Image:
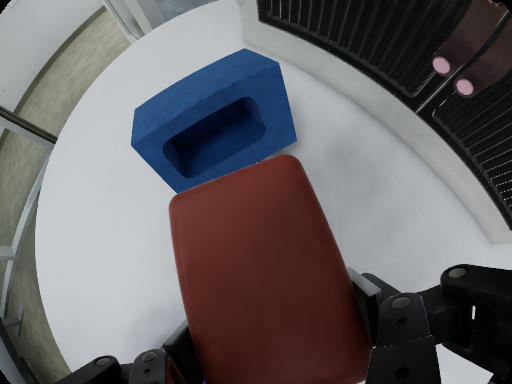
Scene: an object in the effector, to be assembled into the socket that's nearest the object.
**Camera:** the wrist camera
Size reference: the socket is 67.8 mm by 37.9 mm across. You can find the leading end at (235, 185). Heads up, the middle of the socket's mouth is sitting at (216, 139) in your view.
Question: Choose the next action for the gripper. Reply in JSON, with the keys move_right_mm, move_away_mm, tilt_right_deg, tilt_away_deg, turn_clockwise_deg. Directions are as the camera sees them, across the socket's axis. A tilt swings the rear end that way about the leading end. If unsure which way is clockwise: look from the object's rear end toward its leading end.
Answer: {"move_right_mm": 2.6, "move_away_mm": 2.5, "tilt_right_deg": 11, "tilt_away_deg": -10, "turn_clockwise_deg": -1}
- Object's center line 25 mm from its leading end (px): (248, 232)
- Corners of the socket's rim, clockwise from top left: (157, 147), (252, 92), (268, 135), (187, 181)
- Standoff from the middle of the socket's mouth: 46 mm
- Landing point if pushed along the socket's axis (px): (211, 138)
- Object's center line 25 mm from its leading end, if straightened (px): (255, 224)
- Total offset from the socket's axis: 4 mm
